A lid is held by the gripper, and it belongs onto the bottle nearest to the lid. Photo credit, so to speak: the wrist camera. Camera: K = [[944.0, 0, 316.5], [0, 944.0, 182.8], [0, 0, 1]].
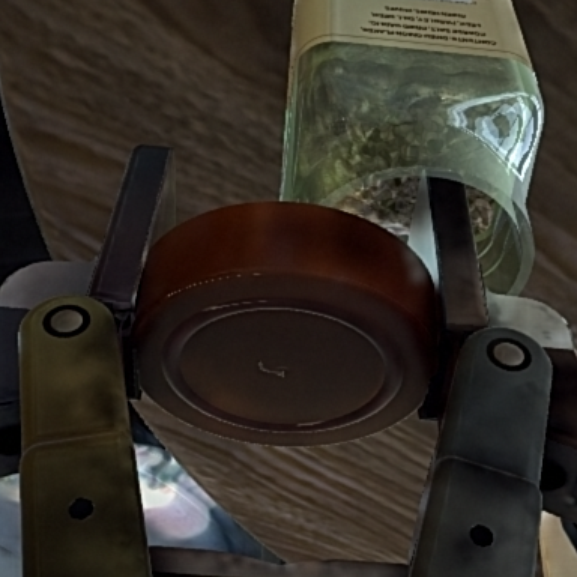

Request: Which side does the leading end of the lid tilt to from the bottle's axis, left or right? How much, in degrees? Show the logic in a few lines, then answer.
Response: Leading end at (286, 302)
10 mm back along its center line: (283, 358)
If it were straight, that would be at (284, 352)
The difference has a component of 1.2 px left
At about 6.99 px/mm, that's 1.2 / 6.99 = 0.2 mm
Its back end leans asin(0.2 / 10) = 1° that way, so its leading end points right
Answer: Right, 1°

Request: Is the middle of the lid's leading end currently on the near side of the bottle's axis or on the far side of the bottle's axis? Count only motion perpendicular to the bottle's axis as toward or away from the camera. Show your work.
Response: Leading end at (286, 302), bottle at (413, 261)
Gap along the axis ≈ 10.5 mm
Pushed straight on, it lands at (289, 255)
Its miss has a component of 9.0 px to the near side
Scale that way ≈ 4.62 px/mm
Offset = 9.0 / 4.62 = 1.9 mm
Answer: Near side

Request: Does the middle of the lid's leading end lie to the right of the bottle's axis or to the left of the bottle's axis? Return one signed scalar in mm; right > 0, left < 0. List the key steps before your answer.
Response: Leading end at (286, 302), bottle at (413, 261)
Gap along the axis ≈ 10.5 mm
Pushed straight on, it lands at (289, 255)
Its miss has a component of 123.6 px left
Scale that way ≈ 6.26 px/mm
Offset = 123.6 / 6.26 = 19.7 mm
Answer: -19.7

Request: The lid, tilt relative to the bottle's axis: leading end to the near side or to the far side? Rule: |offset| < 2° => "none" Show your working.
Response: If it were straight, the lid would be seen about 45° from end-on
It's seen about 53° from end-on
Its back end leans 53 - 45 = 8° to the far side, so its leading end points to the near side
Answer: Near side
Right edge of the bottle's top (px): (535, 259)
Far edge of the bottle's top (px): (410, 344)
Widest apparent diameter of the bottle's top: 242 px
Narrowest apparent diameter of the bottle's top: 177 px
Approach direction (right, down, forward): [0.01, -0.62, 0.79]
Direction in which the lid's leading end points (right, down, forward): [0.03, -0.72, 0.70]
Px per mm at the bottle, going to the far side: 4.6
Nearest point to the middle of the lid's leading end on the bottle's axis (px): (417, 309)
